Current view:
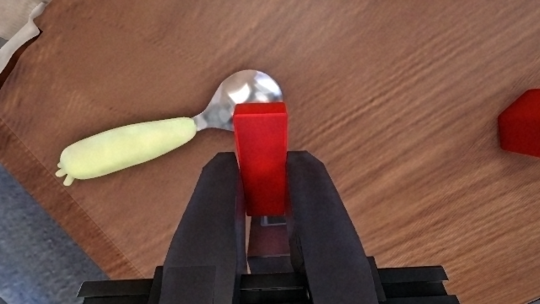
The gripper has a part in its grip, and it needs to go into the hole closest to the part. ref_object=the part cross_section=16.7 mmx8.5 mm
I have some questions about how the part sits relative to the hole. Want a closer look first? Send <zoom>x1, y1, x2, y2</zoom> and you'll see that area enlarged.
<zoom>190, 60, 380, 250</zoom>
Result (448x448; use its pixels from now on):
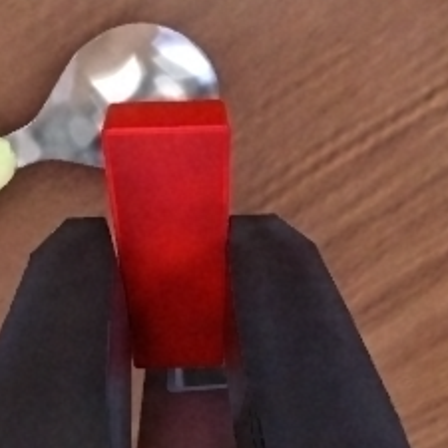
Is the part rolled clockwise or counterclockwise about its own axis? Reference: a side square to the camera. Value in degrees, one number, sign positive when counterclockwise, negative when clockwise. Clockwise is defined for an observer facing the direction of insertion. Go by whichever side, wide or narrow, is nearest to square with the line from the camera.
-2
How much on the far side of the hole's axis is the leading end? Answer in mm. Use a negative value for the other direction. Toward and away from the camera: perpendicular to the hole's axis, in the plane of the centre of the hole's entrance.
1
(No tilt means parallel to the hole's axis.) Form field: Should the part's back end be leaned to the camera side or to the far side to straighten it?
The back end should be leaned 7° to the far side.
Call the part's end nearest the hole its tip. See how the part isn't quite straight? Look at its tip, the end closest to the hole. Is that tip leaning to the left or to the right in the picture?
Left
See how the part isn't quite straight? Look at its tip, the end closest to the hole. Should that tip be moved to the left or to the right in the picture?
Right
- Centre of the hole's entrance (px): [225, 361]
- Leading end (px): [178, 350]
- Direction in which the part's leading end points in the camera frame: [0.02, 0.80, 0.60]
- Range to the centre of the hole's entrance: 10.0 cm
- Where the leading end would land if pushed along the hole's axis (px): [181, 364]
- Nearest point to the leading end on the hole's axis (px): [223, 347]
